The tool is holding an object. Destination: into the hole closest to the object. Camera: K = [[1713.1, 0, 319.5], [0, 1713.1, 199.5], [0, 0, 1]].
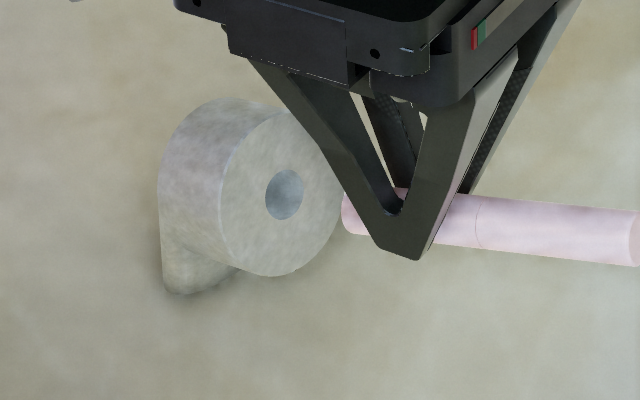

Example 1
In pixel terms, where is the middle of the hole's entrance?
(284, 194)
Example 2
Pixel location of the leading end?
(354, 208)
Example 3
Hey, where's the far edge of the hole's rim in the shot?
(302, 199)
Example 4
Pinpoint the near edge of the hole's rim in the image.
(266, 189)
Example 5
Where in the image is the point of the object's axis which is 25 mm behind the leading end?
(433, 216)
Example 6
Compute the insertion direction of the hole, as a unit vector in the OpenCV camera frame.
[-0.67, -0.18, 0.72]
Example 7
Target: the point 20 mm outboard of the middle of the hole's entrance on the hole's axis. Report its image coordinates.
(334, 208)
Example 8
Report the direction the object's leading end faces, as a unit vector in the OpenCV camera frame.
[-0.80, -0.08, 0.59]
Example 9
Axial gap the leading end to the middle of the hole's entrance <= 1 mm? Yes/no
no
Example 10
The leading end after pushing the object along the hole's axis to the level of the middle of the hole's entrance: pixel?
(306, 195)
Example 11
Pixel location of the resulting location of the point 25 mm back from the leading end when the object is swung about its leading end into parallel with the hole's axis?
(421, 226)
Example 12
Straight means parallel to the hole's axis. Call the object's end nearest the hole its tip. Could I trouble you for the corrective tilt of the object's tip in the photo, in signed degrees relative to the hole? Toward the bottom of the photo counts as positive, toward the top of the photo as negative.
-7.5°
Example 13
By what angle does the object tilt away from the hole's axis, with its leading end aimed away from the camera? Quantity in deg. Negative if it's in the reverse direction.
-9.0
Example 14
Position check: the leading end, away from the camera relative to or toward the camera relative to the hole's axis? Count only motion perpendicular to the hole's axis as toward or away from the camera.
away
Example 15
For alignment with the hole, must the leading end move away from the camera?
no
